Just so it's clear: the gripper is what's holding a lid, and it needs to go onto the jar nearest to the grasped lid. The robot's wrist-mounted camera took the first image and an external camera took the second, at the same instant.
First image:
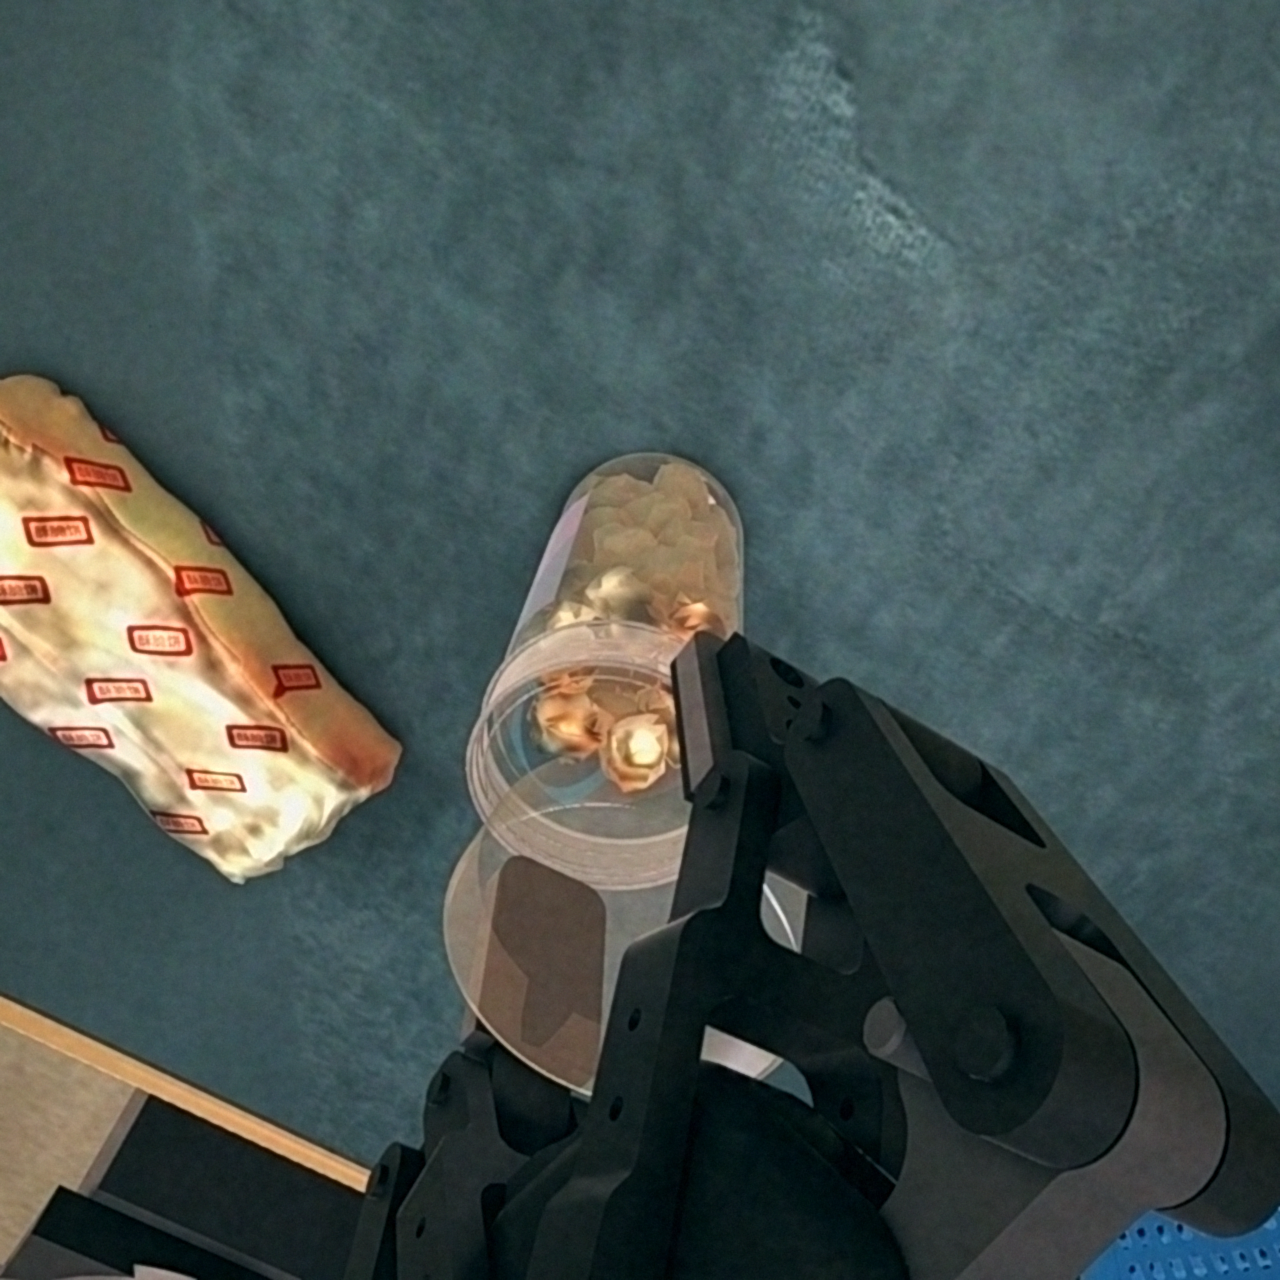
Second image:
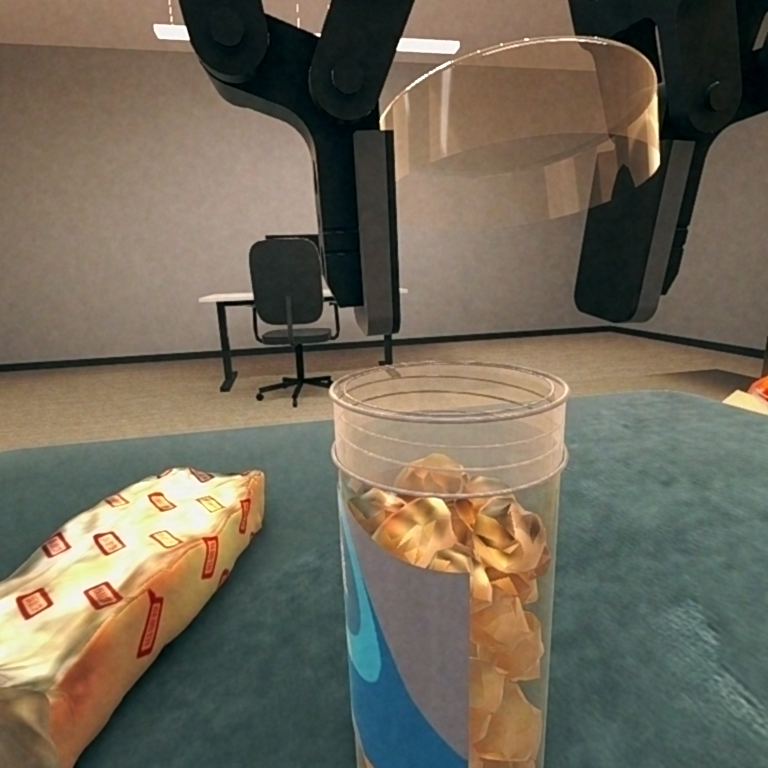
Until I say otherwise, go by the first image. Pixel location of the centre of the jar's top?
(605, 783)

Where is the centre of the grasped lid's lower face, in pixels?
(643, 902)

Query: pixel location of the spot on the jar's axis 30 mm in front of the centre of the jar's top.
(585, 891)

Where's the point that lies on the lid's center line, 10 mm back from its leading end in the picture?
(627, 943)

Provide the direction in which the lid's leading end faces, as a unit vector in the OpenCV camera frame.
[0.23, -0.39, 0.89]

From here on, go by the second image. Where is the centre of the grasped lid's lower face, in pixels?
(510, 194)

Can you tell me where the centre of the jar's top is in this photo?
(445, 382)

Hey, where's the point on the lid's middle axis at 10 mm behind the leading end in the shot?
(507, 146)

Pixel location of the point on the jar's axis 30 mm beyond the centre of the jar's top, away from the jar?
(444, 250)

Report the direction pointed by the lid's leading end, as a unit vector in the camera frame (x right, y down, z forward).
[0.07, 1.00, 0.06]

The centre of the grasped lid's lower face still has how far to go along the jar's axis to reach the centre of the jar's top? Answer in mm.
41 mm

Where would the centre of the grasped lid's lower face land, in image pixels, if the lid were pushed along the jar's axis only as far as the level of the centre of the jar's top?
(505, 382)

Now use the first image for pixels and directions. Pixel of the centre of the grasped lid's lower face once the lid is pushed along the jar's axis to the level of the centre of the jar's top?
(661, 749)

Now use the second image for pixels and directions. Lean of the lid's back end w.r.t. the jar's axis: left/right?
left

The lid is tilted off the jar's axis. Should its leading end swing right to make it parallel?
no

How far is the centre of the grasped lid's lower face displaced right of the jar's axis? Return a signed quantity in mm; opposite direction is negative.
+14

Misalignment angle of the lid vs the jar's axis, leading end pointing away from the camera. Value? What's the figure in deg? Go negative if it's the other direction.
-10

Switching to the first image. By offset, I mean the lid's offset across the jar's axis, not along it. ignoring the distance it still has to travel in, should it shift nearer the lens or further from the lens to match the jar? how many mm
further from the lens, 10 mm
